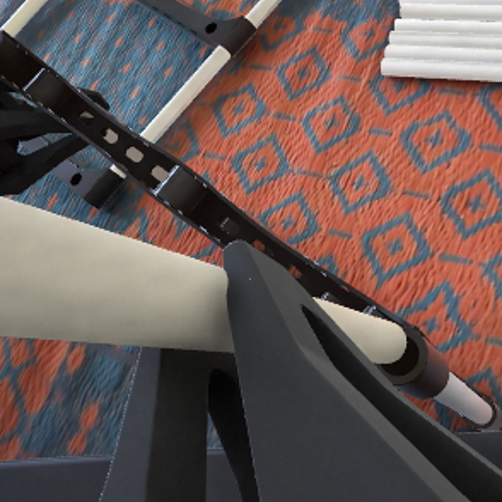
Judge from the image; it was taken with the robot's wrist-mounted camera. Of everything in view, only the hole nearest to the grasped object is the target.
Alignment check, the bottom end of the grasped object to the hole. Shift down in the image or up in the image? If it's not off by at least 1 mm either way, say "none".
Down

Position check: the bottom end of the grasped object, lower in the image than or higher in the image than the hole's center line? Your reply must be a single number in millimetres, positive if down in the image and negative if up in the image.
-3.4

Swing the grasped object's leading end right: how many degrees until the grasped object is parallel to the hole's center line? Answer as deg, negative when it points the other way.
1

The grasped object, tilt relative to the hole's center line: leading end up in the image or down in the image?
Up

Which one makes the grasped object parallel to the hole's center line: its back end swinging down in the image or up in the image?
Up

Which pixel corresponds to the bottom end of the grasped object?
(386, 342)

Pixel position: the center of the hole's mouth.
(399, 355)

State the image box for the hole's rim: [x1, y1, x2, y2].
[379, 335, 419, 376]

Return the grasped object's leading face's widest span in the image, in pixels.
42

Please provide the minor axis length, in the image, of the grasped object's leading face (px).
39

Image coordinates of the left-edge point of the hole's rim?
(379, 356)

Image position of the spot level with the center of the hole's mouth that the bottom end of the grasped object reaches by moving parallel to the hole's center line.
(390, 345)
